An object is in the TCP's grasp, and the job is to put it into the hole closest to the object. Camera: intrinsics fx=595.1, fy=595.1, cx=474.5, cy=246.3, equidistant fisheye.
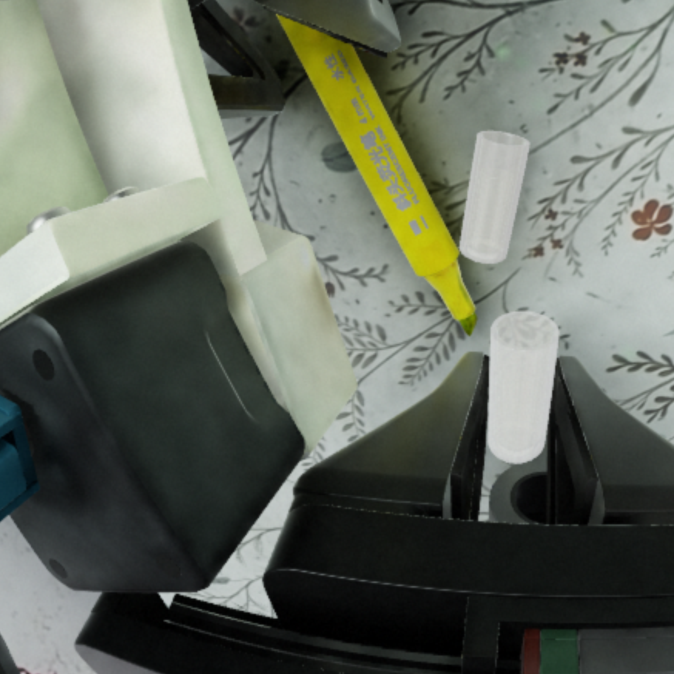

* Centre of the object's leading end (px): (516, 443)
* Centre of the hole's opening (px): (548, 498)
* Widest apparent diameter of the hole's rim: 67 px
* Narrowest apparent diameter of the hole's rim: 49 px
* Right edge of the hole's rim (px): (581, 501)
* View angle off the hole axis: 41 deg
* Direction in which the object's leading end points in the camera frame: [-0.01, 0.88, 0.47]
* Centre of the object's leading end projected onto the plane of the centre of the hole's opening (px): (511, 495)
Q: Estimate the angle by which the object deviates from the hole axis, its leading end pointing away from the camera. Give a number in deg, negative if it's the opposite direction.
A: +3
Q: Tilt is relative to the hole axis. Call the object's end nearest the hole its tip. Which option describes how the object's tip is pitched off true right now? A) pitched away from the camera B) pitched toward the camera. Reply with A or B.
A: A
